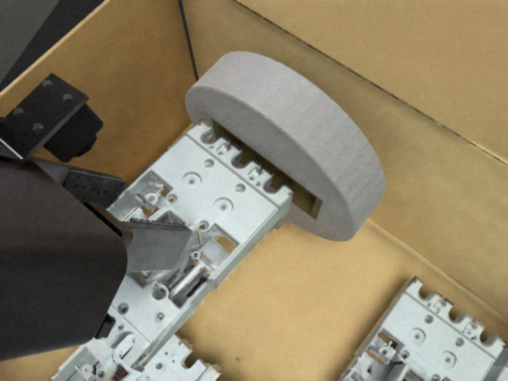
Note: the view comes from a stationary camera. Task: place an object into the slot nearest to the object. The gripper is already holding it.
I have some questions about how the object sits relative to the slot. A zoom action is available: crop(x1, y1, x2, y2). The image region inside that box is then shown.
crop(40, 0, 340, 300)
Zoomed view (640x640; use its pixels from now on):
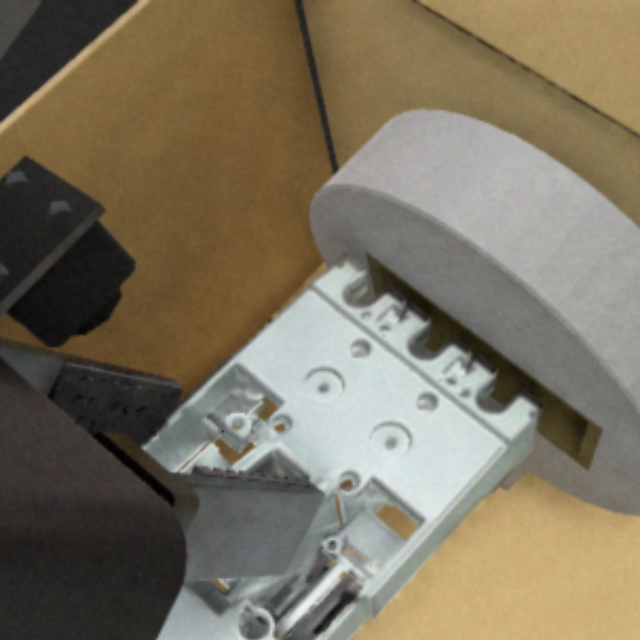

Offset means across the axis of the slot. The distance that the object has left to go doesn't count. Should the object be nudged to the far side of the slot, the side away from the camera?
No

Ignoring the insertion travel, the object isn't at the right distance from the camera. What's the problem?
It's too far from the camera.

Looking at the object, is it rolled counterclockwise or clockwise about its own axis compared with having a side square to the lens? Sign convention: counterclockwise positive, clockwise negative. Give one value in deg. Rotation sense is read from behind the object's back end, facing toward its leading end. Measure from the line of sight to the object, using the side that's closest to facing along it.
+18.2

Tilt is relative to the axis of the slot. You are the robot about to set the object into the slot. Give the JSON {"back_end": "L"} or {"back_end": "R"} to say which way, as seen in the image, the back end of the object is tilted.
{"back_end": "L"}

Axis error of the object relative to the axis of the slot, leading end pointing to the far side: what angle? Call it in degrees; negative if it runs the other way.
+5.8

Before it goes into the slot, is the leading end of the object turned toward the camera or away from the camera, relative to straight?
away
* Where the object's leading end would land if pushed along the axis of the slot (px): (449, 342)
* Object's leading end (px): (440, 353)
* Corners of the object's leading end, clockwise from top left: (345, 251), (544, 405), (531, 451), (351, 309)
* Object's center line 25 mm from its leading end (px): (384, 409)

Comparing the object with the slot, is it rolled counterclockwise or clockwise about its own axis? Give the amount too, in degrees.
0.1° counterclockwise
